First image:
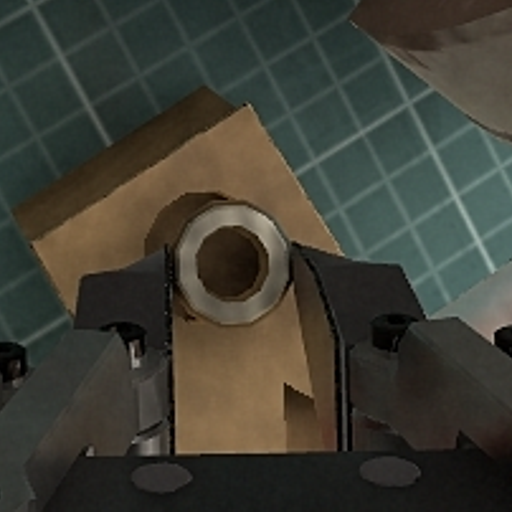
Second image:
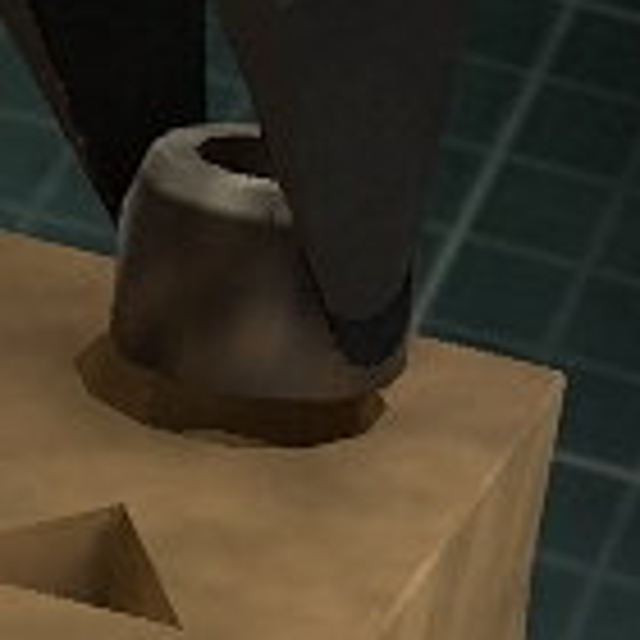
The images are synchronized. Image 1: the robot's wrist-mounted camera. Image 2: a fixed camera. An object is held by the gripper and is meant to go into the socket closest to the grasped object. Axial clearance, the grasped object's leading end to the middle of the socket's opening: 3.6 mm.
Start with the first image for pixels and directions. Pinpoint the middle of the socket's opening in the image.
[206, 256]

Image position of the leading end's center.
[228, 263]

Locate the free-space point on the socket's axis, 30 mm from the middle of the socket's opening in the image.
[231, 262]

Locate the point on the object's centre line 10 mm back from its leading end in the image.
[231, 263]

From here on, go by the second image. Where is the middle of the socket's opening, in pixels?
[231, 384]

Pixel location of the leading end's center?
[258, 352]

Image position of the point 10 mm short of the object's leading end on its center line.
[275, 204]

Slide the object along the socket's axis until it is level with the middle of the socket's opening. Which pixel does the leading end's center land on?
[250, 404]

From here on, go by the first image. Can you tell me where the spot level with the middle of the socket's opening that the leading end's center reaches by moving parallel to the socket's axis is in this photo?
[225, 263]

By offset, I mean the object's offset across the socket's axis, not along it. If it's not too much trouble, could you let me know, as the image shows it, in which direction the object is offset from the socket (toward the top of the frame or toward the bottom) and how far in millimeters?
Toward the bottom of the frame, 1 mm

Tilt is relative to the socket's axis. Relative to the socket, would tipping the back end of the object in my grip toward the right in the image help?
Yes

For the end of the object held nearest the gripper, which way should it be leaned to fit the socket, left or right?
right
